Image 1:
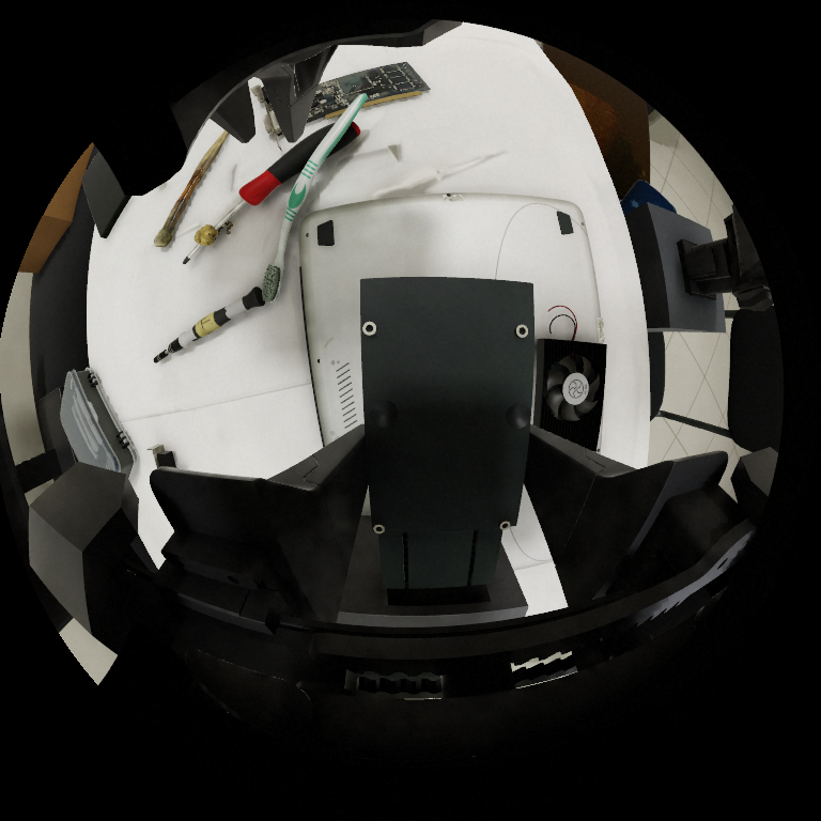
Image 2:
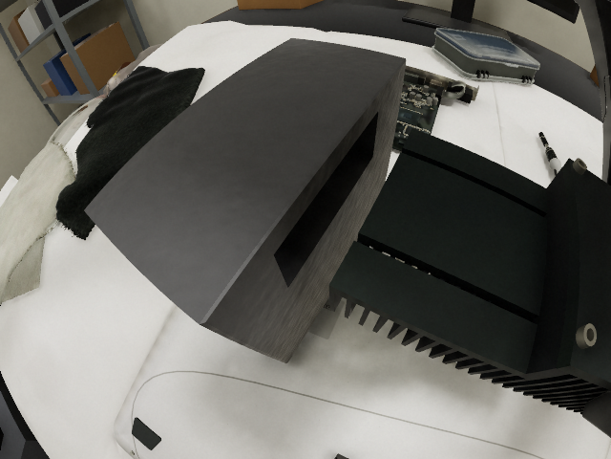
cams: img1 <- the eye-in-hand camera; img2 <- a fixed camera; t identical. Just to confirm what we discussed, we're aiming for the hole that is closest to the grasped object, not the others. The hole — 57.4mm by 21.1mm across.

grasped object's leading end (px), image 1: (437,574)
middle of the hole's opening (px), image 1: (436,591)
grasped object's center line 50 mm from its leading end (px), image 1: (440,496)
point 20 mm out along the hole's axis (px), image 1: (438,566)
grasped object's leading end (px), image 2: (377,211)
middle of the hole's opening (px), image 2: (337,191)
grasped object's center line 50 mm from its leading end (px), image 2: (530,281)
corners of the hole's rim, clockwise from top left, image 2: (378,110), (372,157), (288,288), (273,254)
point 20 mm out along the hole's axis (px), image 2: (403,219)
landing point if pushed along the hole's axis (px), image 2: (338,194)
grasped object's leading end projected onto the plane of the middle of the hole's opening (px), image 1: (436,589)

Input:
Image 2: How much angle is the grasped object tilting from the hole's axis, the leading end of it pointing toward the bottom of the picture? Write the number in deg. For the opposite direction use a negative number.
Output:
1

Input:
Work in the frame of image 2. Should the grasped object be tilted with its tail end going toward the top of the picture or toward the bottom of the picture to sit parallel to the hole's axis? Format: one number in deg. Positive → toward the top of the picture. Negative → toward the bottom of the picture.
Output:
-1

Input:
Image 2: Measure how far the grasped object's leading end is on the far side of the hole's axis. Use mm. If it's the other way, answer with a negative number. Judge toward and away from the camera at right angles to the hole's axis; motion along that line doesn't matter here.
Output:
1.4

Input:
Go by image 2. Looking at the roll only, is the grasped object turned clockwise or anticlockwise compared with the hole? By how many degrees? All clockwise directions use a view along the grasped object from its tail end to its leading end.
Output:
0°

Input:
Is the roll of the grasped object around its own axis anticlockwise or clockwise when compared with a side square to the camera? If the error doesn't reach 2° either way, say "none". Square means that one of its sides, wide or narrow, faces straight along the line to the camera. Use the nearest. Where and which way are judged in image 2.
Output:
clockwise

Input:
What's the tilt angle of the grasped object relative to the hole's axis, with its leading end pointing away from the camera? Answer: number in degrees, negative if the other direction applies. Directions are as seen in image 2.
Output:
0
